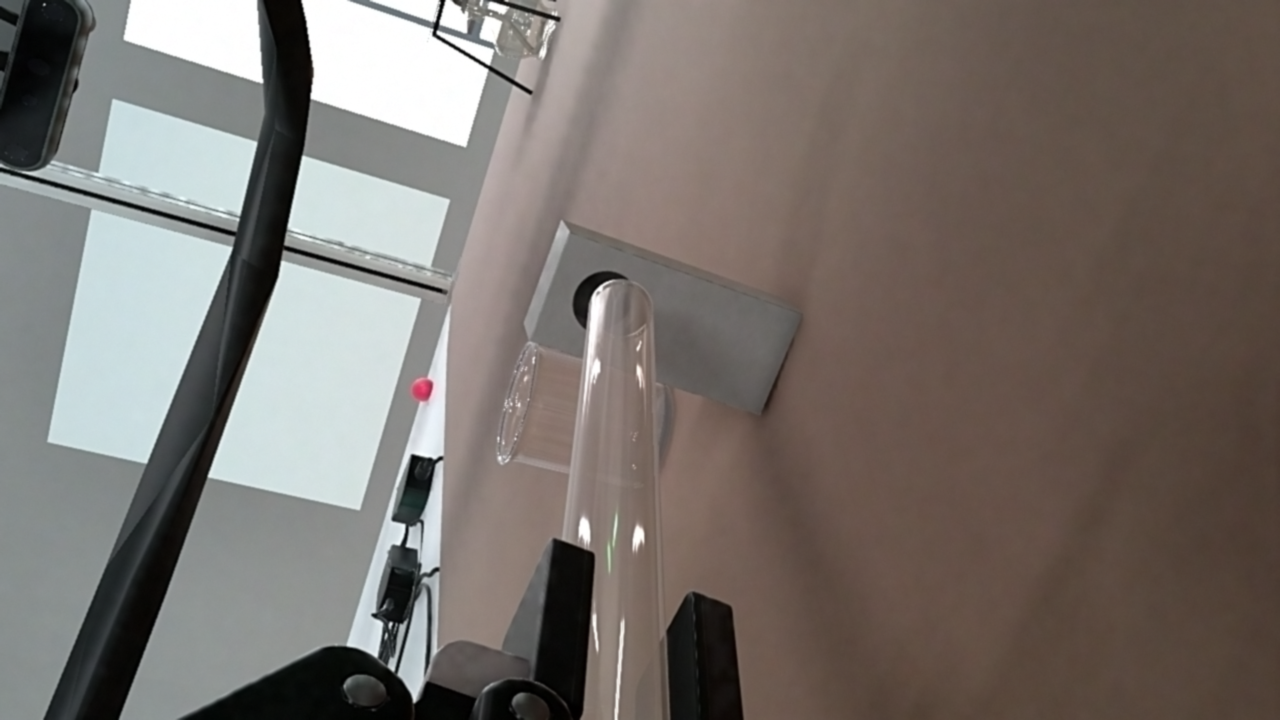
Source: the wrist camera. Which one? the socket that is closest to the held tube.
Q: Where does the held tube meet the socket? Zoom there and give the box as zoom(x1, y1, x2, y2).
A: zoom(540, 230, 750, 440)
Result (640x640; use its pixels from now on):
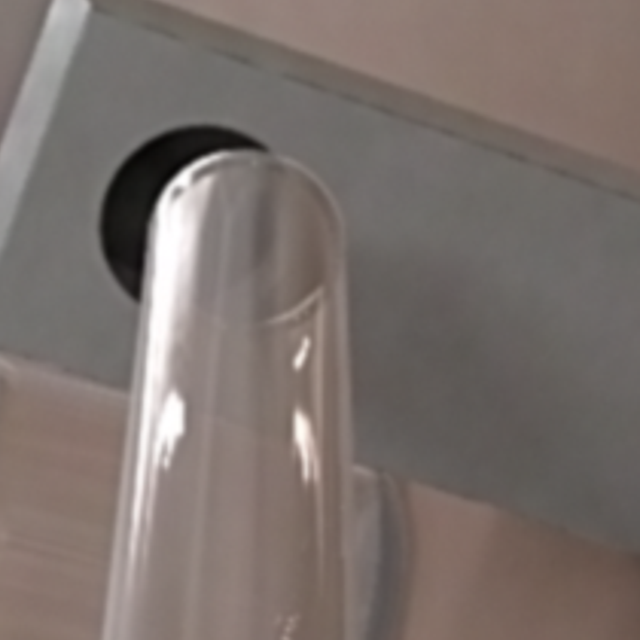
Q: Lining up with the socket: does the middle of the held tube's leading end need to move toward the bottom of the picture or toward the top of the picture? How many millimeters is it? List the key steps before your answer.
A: Leading end at x=246, y=242, socket at x=199, y=224
Gap along the axis ≈ 8.8 mm
Pushed straight in, it lands at x=231, y=219
Its miss has a component of 3.4 px toward the top of the picture
Scale that way ≈ 10.26 px/mm
Offset = 3.4 / 10.26 = 0.3 mm
So: Down, 0.3 mm
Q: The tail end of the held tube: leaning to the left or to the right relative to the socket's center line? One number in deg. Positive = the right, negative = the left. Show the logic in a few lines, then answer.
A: Leading end at x=246, y=242
50 mm back along its center line: x=238, y=462
If it were straight, that would be at x=351, y=401
The difference has a component of 110.7 px to the left
At about 12.64 px/mm, that's 110.7 / 12.64 = 8.8 mm
Its tail end leans asin(8.8 / 50) = 10° that way, so its leading end points to the right
So: -10
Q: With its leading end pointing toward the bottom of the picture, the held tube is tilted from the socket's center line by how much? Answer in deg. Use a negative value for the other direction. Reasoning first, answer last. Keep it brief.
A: Leading end at x=246, y=242
50 mm back along its center line: x=238, y=462
If it were straight, that would be at x=351, y=401
The difference has a component of 58.4 px toward the bottom of the picture
At about 12.2 px/mm, that's 58.4 / 12.2 = 4.8 mm
Its tail end leans asin(4.8 / 50) = 6° that way, so its leading end points toward the top of the picture
So: -6
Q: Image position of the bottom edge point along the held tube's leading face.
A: x=247, y=333
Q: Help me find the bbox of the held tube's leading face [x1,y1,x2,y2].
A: [149, 149, 344, 332]
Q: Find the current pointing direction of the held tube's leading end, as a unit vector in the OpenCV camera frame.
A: [0.00, -0.39, 0.92]
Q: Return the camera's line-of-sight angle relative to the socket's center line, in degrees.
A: 17°
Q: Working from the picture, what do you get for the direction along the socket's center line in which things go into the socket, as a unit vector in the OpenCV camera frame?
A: [-0.18, -0.29, 0.94]
